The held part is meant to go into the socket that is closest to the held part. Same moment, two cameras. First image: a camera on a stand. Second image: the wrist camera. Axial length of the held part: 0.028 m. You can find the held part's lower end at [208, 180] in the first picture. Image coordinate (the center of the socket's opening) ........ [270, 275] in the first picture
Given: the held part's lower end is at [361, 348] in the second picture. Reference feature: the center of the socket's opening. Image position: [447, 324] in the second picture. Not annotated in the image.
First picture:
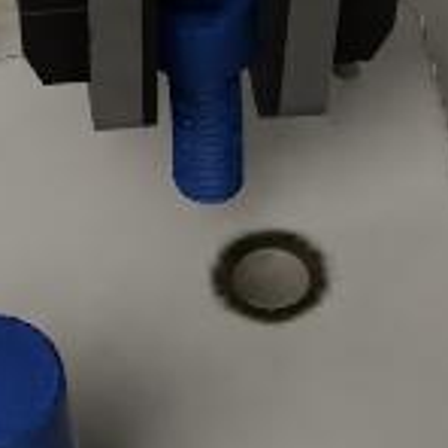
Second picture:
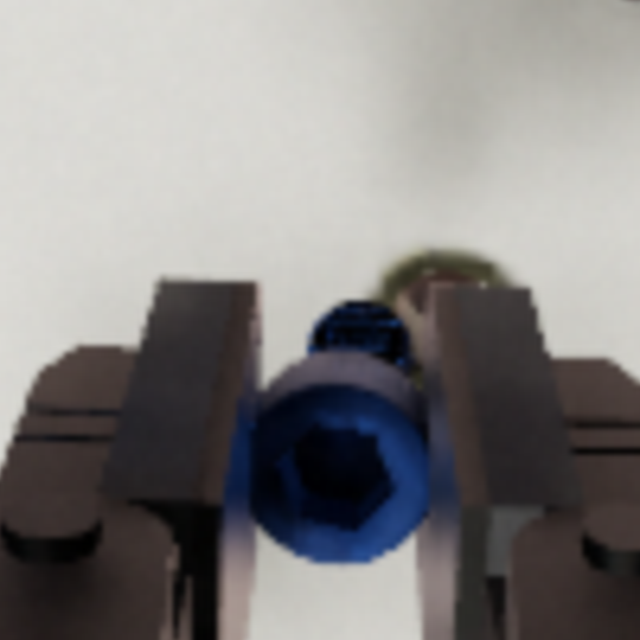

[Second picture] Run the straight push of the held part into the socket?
Not yet. Swing the held part's tail end 7° farther from the camera, pivoting on its leading end. Move the held part 0.0063 m right and 0.0030 m farther from the camera. Then slide it straight in.
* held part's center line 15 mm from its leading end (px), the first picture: [202, 81]
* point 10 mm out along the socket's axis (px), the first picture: [266, 222]
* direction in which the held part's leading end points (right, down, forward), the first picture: [0.14, 0.73, 0.67]
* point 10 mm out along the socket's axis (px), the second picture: [440, 375]
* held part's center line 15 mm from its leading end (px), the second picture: [349, 411]
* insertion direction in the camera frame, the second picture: [0.15, -0.27, 0.95]
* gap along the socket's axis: 0.0142 m
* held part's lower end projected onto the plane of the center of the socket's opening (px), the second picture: [377, 277]
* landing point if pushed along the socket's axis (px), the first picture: [215, 256]
